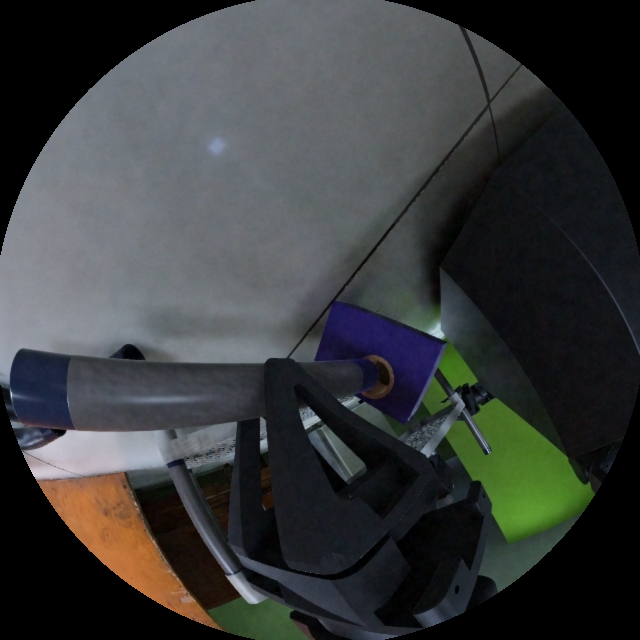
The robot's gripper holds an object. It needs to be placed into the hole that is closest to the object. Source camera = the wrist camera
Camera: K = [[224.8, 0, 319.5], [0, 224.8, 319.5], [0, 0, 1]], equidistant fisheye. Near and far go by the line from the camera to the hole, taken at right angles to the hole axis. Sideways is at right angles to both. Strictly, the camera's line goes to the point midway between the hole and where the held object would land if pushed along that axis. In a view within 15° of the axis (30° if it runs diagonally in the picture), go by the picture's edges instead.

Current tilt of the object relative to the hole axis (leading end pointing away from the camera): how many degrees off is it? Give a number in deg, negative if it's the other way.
-1
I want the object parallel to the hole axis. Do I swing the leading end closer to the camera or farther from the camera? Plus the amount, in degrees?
Farther, 1°
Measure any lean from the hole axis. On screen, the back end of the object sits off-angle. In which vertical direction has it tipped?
Up
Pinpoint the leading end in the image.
(364, 374)
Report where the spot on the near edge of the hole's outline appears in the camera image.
(388, 371)
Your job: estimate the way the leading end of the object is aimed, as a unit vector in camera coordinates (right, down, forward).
[0.66, 0.11, 0.74]
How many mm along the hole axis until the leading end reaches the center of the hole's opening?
12.6 mm
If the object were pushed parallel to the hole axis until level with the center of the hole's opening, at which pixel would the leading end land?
(371, 372)
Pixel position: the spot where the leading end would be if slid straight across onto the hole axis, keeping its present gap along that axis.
(365, 380)
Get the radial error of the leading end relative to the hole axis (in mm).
4.4 mm
